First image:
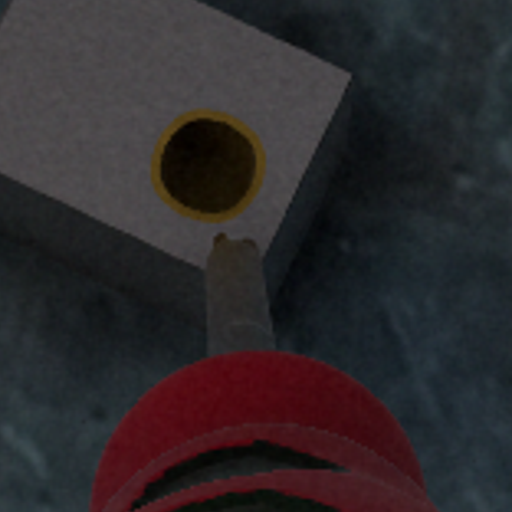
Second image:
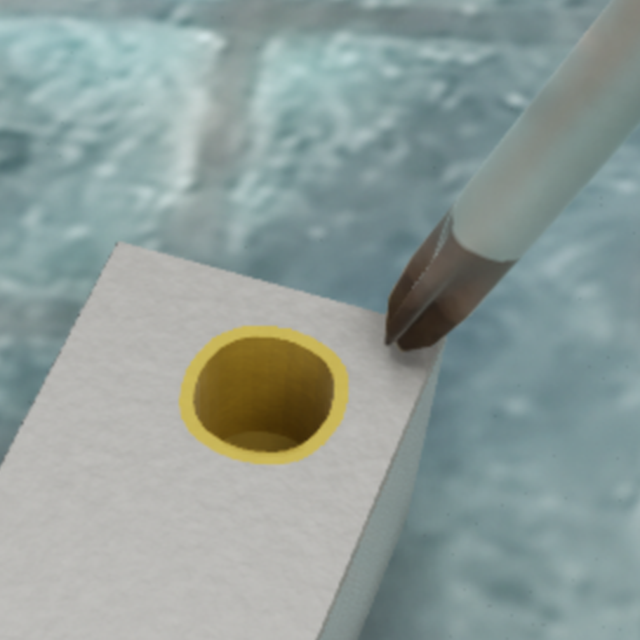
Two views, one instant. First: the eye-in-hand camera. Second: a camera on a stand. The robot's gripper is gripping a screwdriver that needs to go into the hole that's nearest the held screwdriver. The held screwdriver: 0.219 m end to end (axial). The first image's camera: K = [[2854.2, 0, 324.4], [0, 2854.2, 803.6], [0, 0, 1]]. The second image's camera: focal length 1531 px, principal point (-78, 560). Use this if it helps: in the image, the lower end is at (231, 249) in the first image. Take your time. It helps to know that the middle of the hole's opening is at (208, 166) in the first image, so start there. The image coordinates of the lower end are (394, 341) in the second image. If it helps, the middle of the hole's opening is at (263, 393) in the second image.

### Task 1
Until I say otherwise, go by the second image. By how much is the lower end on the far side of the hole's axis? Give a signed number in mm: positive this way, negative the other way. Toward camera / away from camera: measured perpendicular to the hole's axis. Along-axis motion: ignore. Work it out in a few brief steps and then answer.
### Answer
The second image: lower end at (394, 341), hole at (263, 393)
The first image: lower end at (231, 249), hole at (208, 166)
Let g be the gap along the axis, d the offset away from the second image's camera, and s the offset to the right in the second image
s ≈ 9.0 mm
In the second image it looks 4.0 mm out along the axis: 0.54 g + 0.84 d - 0.06 s = 4.0
In the first image it looks 2.1 mm across the axis (right is positive): 0.97 d - 0.23 s = 2.1
Solving: g = 1.7 mm, d = 4.3 mm
=> 4.3
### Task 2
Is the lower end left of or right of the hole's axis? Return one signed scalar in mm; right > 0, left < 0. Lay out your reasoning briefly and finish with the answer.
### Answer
Lower end at (394, 341), hole at (263, 393)
Gap along the axis ≈ 1.7 mm
Pushed straight in, it lands at (392, 354)
Its miss has a component of 124.1 px right
Scale that way ≈ 13.75 px/mm
Offset = 124.1 / 13.75 = 9.0 mm
=> 9.0
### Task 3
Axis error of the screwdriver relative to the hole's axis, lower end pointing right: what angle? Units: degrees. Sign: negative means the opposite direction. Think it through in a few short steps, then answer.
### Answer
Lower end at (394, 341)
20 mm back along its center line: (549, 156)
If it were straight, that would be at (425, 157)
The difference has a component of 126.4 px right
At about 16.87 px/mm, that's 126.4 / 16.87 = 7.5 mm
Its rear end leans asin(7.5 / 20) = 22° that way, so its lower end points left
=> -22
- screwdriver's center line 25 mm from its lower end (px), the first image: (234, 284)
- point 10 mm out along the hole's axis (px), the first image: (206, 138)
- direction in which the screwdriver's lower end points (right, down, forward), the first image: [-0.04, -0.32, 0.95]
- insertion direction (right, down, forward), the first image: [-0.03, 0.07, 1.00]
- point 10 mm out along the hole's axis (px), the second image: (266, 315)
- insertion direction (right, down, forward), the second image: [0.17, 0.45, 0.88]
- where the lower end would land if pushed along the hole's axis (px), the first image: (231, 253)
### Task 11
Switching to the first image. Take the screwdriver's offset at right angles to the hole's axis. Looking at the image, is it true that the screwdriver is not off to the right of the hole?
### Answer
No
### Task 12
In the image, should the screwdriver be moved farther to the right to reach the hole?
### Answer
No
